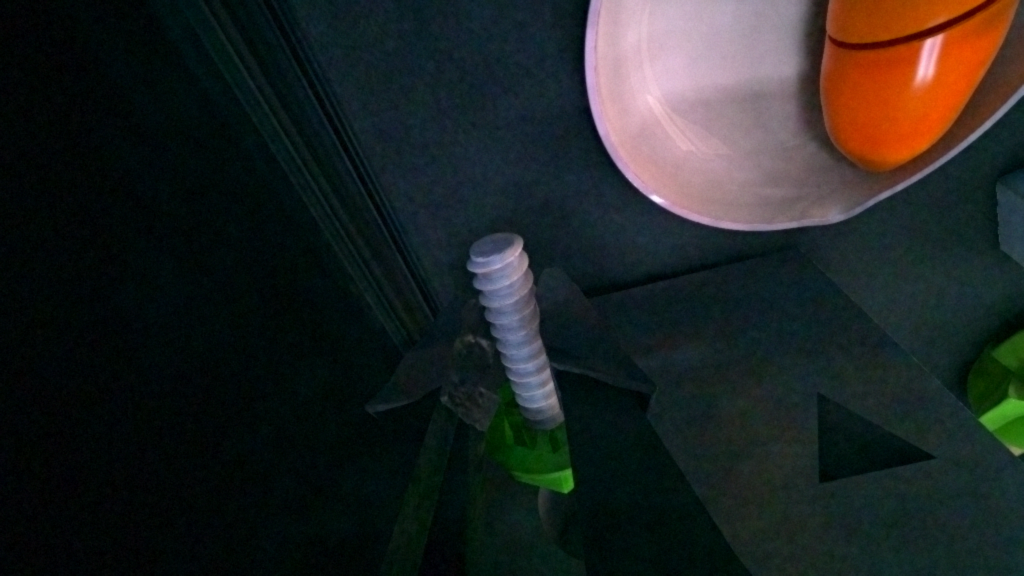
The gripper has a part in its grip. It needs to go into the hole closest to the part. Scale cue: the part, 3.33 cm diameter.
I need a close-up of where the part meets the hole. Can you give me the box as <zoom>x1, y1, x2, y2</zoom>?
<zoom>340, 86, 830, 576</zoom>
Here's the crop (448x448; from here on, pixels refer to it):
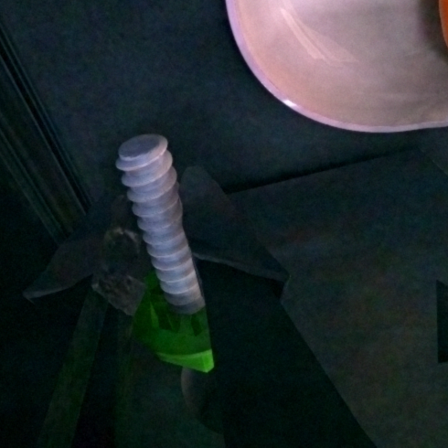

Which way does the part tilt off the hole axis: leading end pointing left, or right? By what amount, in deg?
right, 1°

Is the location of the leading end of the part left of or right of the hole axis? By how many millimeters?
left, 7.0 mm

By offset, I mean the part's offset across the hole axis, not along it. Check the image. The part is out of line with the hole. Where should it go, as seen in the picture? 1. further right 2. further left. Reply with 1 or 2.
1

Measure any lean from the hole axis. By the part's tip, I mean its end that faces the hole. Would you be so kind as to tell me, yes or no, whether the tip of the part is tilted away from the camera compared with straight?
No

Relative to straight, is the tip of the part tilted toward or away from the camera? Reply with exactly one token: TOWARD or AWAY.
TOWARD

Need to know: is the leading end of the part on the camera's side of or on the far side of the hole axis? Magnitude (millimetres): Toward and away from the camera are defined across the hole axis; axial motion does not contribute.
far side, 2.1 mm

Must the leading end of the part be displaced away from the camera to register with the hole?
no

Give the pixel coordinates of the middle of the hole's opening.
(236, 376)

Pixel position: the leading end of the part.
(199, 329)

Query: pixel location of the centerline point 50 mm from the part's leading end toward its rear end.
(151, 183)

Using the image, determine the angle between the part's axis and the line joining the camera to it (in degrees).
39°

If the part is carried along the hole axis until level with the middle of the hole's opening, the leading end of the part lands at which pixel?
(213, 375)
